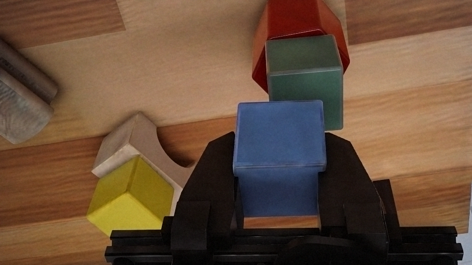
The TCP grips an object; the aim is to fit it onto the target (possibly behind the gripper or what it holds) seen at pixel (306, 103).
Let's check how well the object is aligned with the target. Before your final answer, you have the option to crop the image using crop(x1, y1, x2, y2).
crop(170, 0, 380, 210)
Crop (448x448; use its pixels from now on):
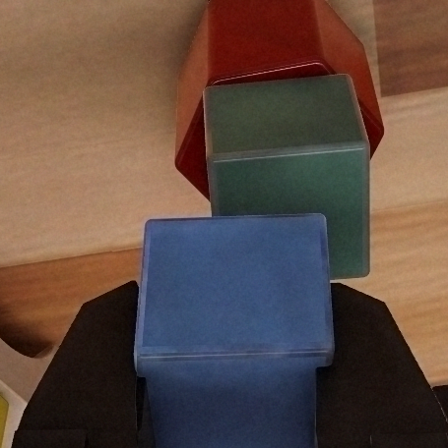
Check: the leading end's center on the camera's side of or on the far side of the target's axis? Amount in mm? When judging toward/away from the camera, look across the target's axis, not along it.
3.3 mm to the camera's side
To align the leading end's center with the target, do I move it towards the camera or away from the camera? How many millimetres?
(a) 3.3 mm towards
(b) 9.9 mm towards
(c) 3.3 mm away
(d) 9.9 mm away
c
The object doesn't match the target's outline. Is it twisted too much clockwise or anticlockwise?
clockwise
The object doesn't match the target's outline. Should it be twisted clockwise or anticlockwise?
anticlockwise
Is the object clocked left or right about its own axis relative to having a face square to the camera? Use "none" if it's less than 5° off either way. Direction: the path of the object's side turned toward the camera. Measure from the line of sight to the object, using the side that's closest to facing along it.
none
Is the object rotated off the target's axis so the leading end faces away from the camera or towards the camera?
Towards
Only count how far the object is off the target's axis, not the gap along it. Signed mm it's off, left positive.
11.0 mm
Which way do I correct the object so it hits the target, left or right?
right
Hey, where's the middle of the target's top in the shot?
(290, 220)
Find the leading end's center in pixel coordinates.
(233, 274)
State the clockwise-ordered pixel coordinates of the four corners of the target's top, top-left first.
(206, 155), (372, 143), (369, 280), (215, 290)
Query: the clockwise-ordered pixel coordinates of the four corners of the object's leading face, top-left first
(143, 215), (325, 209), (313, 327), (150, 332)
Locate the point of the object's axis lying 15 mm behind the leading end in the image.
(238, 342)
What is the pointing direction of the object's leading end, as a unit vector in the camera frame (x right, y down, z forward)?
[0.00, -0.73, 0.68]
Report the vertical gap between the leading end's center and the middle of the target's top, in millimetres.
19.7
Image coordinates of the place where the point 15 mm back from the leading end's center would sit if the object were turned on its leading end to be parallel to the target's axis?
(237, 328)
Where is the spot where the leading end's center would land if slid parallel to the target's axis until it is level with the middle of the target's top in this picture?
(228, 212)
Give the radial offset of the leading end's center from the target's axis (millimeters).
11.5
